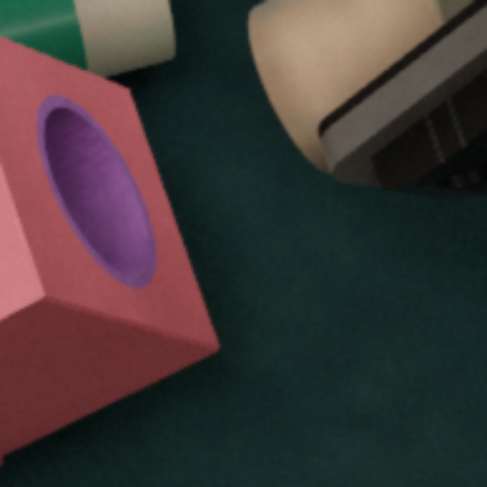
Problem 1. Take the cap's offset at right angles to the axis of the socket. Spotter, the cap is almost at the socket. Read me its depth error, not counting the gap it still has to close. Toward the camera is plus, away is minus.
-4.8 mm
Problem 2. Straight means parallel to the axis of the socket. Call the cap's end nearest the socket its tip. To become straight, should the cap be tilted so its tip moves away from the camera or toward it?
It should be tilted so its tip moves away from the camera.
